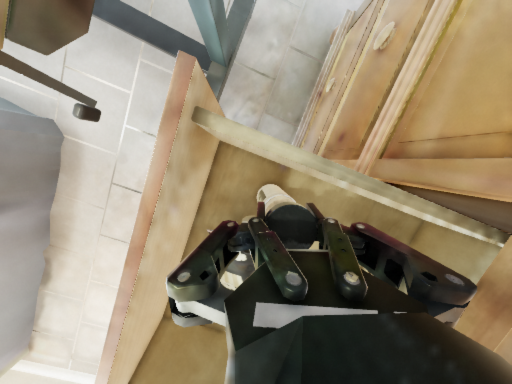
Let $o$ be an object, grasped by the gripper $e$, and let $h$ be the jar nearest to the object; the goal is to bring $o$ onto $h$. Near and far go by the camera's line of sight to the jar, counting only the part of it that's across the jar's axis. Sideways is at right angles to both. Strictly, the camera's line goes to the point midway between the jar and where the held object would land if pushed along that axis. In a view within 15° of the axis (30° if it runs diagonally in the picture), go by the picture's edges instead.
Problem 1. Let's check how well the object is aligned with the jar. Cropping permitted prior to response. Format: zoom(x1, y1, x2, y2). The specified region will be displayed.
zoom(230, 160, 330, 260)
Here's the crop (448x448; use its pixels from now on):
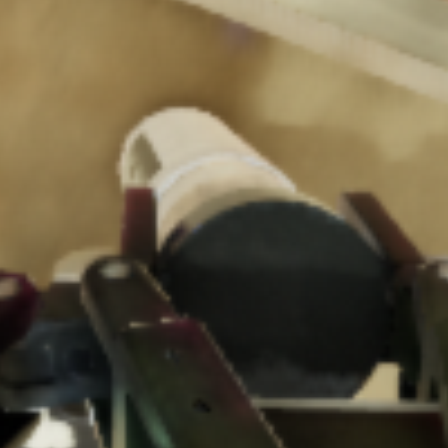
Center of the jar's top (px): (236, 256)
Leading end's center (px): (259, 295)
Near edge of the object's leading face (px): (202, 202)
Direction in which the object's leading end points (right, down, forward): [-0.01, -0.14, 0.99]
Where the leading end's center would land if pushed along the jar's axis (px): (235, 255)
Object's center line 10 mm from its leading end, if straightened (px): (272, 316)
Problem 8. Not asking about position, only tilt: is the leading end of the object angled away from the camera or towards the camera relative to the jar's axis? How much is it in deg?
4° away
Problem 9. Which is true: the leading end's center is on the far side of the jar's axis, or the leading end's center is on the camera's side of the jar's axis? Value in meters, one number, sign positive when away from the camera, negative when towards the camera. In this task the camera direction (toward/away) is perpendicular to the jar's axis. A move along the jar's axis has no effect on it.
-0.0004
